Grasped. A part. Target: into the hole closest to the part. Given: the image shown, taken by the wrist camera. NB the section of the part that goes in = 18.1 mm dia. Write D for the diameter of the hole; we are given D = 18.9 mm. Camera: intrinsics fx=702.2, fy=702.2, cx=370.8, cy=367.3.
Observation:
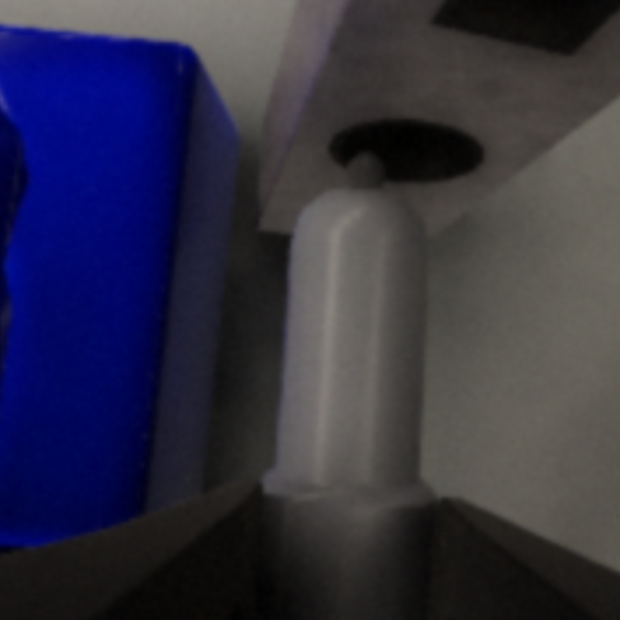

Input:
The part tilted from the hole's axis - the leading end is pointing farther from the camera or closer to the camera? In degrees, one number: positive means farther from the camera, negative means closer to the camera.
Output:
-5

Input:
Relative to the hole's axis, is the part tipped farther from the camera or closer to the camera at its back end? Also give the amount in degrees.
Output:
5° farther

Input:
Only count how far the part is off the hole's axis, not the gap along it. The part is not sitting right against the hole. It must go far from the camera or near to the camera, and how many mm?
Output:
Far from the camera, by 7.5 mm.

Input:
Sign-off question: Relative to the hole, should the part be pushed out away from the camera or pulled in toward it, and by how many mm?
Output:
Out away from the camera, 7.5 mm

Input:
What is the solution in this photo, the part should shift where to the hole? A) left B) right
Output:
B

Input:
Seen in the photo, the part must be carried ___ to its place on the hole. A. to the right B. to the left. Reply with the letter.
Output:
A
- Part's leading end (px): (367, 153)
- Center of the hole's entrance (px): (406, 154)
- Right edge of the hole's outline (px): (473, 158)
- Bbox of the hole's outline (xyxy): [339, 124, 473, 180]
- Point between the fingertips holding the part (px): (347, 538)
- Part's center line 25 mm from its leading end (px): (355, 344)
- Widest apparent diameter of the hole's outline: 134 px
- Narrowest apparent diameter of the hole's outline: 55 px
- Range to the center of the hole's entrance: 10.4 cm
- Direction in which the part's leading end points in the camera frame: [0.06, -1.00, 0.02]
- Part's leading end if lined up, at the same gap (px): (404, 177)
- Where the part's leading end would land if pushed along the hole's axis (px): (368, 129)
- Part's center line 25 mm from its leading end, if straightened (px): (354, 343)
